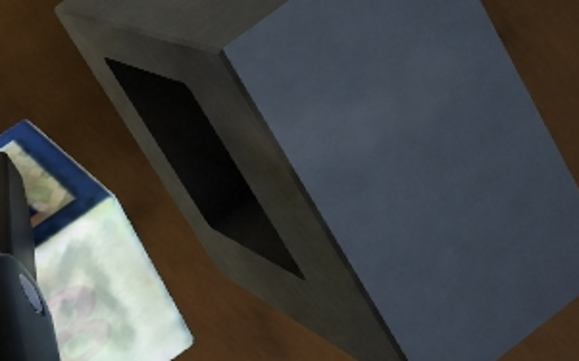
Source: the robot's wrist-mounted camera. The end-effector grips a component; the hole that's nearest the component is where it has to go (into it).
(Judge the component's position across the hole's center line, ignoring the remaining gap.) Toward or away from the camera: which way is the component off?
Toward the camera
